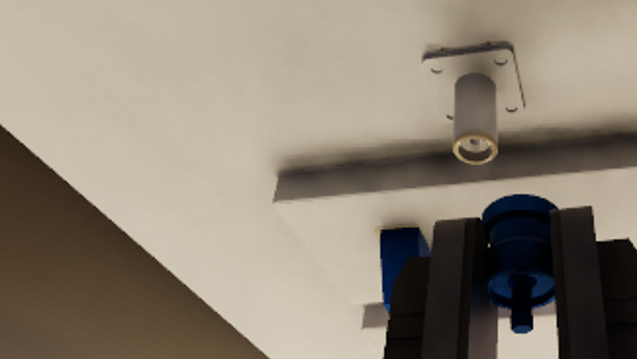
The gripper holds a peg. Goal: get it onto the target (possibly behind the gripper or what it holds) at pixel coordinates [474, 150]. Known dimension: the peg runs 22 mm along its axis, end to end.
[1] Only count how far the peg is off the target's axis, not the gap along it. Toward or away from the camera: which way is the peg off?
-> Away from the camera

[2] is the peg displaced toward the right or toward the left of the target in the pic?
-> toward the right

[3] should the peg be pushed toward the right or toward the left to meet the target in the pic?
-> toward the left
